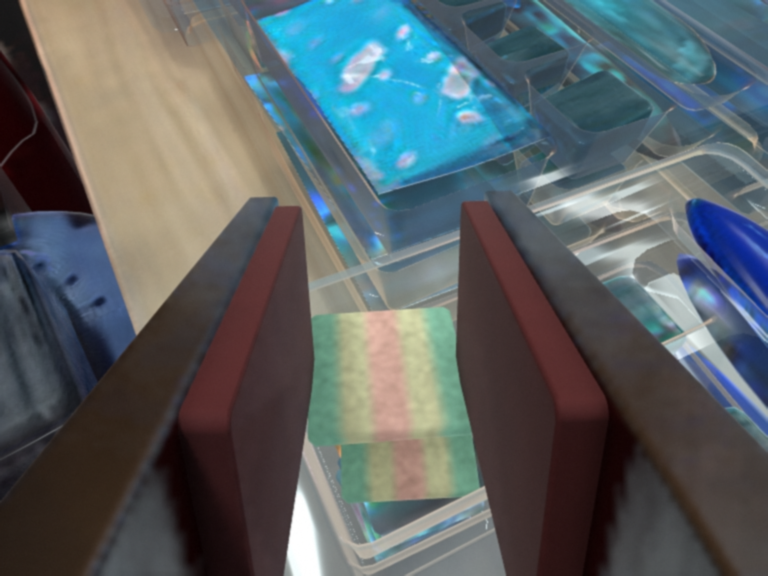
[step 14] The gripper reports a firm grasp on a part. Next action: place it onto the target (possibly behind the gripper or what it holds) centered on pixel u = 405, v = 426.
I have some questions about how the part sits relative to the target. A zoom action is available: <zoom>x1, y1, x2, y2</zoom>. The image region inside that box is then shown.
<zoom>200, 220, 540, 560</zoom>
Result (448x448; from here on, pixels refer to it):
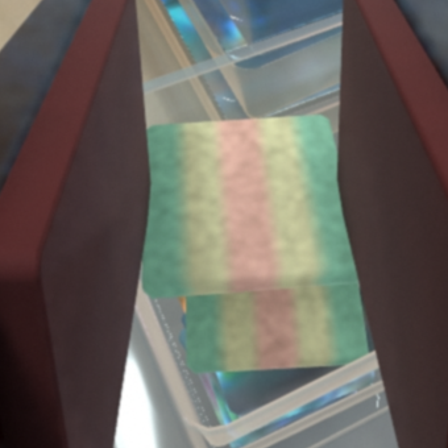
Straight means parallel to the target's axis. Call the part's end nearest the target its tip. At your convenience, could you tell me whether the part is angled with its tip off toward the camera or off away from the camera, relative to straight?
Toward
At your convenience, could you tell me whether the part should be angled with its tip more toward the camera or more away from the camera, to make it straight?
Away
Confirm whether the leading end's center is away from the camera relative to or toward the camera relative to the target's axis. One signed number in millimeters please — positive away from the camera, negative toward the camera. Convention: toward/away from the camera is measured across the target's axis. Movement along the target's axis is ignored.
0.2
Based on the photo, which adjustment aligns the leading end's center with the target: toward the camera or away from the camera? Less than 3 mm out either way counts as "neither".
neither
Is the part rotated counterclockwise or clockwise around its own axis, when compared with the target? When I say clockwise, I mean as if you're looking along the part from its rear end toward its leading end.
counterclockwise
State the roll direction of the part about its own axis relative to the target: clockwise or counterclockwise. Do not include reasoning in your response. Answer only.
counterclockwise
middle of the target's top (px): (271, 272)
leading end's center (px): (245, 207)
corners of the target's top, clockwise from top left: (183, 196), (346, 188), (371, 358), (185, 369)
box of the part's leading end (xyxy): [143, 129, 364, 302]
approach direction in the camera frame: [0.01, 0.59, 0.81]
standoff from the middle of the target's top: 16.1 mm
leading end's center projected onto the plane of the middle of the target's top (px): (245, 270)
